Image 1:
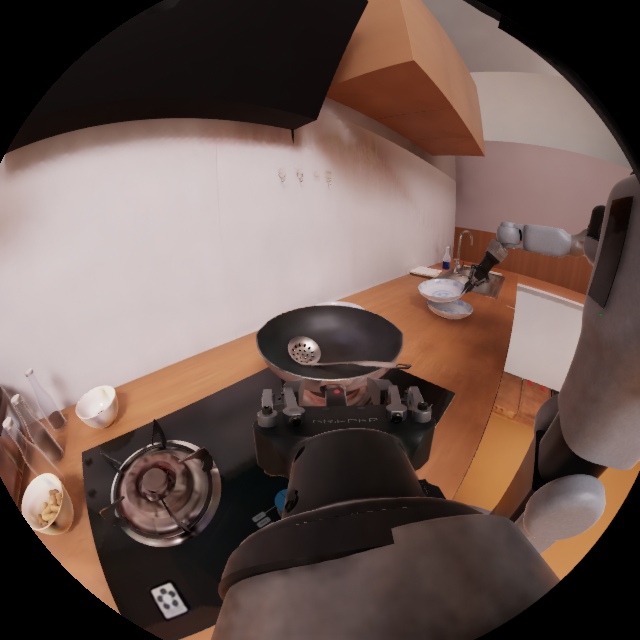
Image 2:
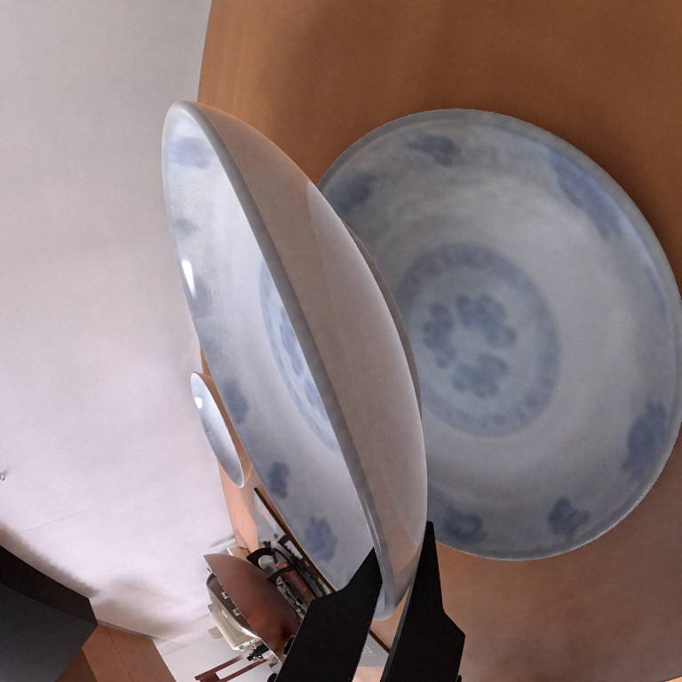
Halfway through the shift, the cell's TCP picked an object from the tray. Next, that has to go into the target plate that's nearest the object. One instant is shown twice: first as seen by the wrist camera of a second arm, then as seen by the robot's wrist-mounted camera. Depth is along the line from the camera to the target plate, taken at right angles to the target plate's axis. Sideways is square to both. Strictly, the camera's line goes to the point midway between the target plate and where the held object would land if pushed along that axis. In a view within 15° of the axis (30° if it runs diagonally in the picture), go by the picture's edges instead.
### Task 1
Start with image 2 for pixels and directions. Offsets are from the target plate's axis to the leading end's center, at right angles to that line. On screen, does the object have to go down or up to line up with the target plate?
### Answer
Down

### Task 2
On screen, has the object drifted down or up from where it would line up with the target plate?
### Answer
Up

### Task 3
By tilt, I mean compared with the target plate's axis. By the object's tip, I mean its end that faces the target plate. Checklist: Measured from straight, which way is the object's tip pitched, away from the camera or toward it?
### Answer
The tip is pitched 10° toward the camera.

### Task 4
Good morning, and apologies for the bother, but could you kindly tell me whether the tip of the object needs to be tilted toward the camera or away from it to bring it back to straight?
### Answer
Away

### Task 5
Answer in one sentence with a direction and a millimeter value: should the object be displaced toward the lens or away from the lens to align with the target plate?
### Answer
It should be displaced 27 mm toward the lens.
